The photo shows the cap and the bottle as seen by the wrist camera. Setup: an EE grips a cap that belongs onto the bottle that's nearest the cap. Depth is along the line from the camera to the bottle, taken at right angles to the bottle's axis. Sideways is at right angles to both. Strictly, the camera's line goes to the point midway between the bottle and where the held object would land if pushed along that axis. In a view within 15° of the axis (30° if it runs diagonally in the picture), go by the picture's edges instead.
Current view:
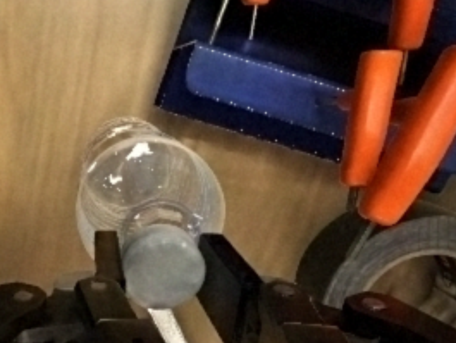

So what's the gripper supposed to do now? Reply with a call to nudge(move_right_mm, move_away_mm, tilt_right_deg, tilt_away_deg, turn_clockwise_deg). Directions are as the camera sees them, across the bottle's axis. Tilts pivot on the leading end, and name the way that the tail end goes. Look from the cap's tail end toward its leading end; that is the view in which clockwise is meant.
nudge(3.8, -0.2, 1, -11, 0)
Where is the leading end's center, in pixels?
(157, 260)
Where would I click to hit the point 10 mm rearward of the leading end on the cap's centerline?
(162, 276)
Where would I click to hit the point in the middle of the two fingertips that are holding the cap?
(155, 257)
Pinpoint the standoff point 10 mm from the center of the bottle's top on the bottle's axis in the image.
(167, 253)
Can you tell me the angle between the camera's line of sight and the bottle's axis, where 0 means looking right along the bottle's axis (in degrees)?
20°
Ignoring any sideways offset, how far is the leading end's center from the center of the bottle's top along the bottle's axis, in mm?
12 mm
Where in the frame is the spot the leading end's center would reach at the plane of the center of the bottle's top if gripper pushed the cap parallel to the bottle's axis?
(153, 247)
